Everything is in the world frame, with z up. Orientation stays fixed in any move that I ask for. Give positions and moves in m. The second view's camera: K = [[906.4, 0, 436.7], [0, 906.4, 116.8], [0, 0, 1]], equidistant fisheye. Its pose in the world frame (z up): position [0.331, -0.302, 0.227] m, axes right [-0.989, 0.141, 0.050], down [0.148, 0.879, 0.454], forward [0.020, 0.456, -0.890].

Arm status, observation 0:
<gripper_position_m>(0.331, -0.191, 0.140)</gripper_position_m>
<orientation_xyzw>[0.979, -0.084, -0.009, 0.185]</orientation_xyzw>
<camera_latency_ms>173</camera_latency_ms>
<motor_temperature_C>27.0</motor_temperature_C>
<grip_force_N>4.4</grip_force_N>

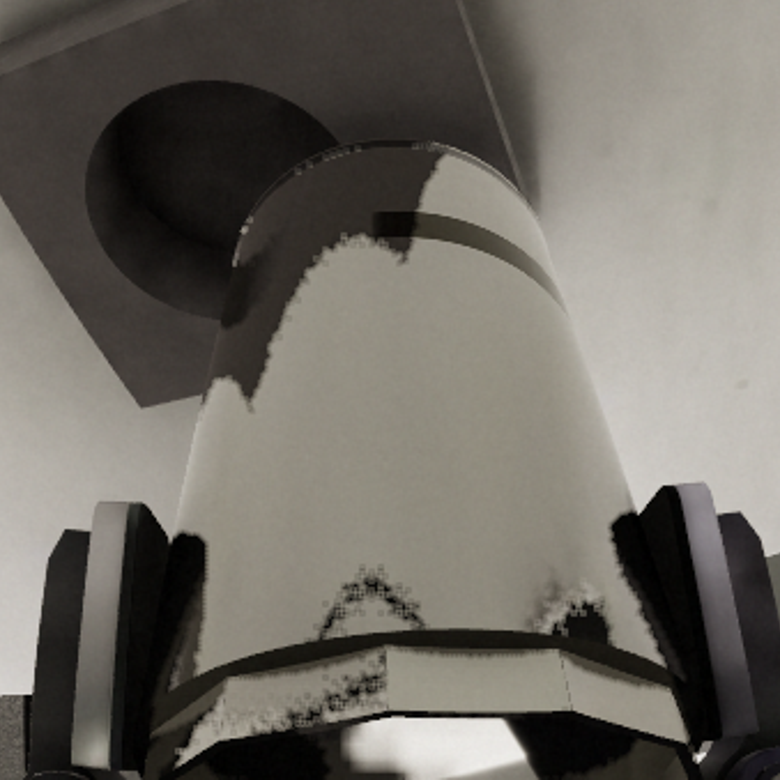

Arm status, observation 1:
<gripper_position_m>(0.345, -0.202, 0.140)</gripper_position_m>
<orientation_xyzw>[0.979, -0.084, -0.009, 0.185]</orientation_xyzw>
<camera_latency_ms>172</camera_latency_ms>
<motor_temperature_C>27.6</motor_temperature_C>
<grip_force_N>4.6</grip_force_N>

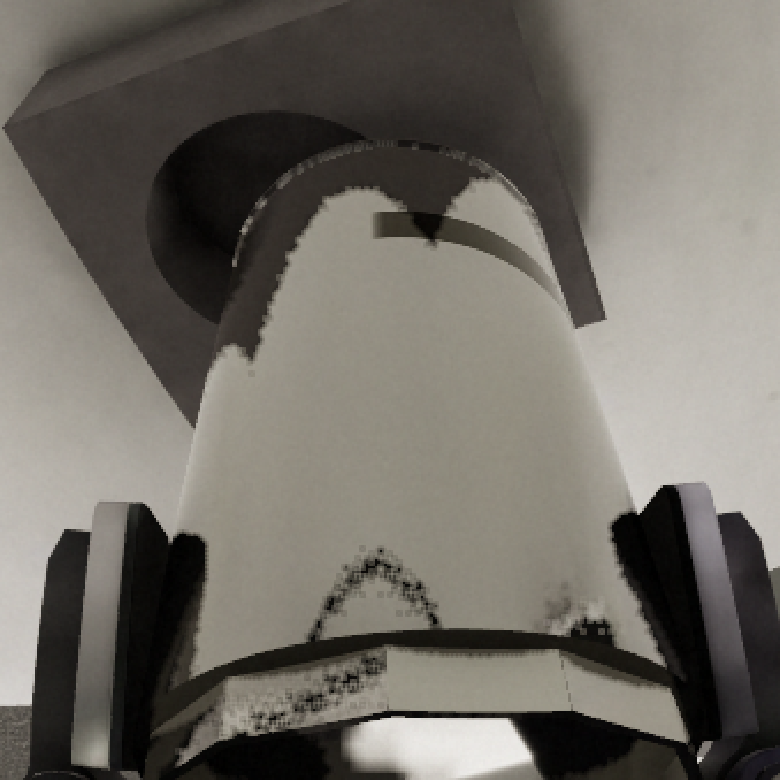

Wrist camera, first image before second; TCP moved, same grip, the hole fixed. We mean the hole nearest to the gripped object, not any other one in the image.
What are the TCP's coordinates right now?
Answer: (0.345, -0.202, 0.140)

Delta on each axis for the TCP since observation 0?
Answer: (0.014, -0.011, 0.000)

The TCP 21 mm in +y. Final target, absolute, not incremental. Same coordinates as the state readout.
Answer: (0.345, -0.181, 0.140)

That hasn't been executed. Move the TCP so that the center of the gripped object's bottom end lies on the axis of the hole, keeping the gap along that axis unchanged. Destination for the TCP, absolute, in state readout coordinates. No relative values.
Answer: (0.374, -0.200, 0.140)

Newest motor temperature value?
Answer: 27.6 C
